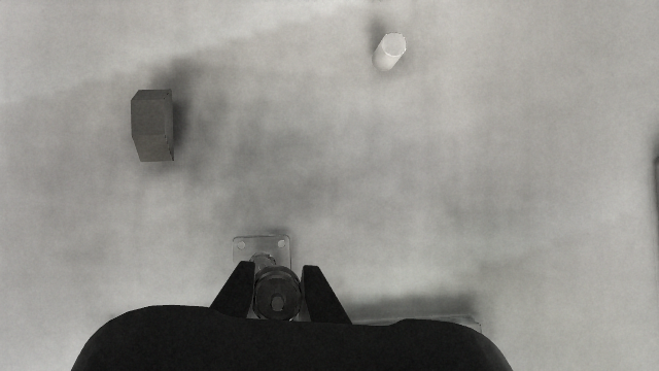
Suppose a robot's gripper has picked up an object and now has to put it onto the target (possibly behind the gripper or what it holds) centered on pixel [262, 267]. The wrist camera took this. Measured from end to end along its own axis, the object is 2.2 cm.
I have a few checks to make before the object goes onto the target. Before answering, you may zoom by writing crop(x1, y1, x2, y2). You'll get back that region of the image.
crop(230, 230, 340, 340)
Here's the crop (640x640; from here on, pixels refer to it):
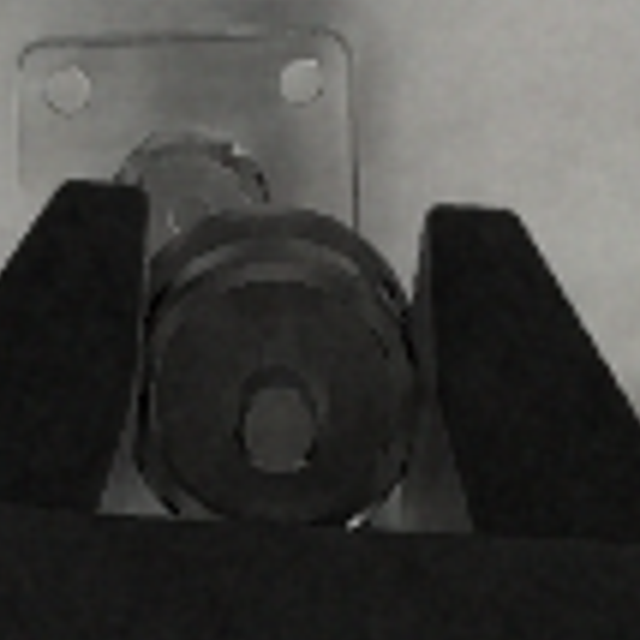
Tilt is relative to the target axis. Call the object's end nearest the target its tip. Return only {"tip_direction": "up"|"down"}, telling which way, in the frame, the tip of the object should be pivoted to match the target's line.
{"tip_direction": "down"}
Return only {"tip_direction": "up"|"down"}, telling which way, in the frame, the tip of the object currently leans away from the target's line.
{"tip_direction": "up"}
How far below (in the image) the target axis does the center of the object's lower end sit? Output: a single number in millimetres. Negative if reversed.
6
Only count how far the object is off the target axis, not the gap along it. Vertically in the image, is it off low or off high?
Low
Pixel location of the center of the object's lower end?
(266, 353)
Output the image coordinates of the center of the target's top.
(188, 218)
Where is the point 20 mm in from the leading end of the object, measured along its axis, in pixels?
(277, 422)
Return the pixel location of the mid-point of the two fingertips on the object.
(254, 276)
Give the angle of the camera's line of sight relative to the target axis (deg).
3°
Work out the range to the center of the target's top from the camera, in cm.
20.0 cm
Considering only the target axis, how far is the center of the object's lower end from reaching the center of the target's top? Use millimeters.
Hard to tell when looking along the axis: about 0 to 14 mm. A look from the side would settle it.
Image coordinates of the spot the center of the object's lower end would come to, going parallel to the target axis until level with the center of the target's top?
(264, 344)
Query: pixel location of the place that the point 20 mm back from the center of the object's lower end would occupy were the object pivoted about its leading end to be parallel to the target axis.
(273, 393)
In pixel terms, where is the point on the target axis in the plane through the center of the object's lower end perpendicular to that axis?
(188, 224)
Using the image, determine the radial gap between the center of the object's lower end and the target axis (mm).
7 mm
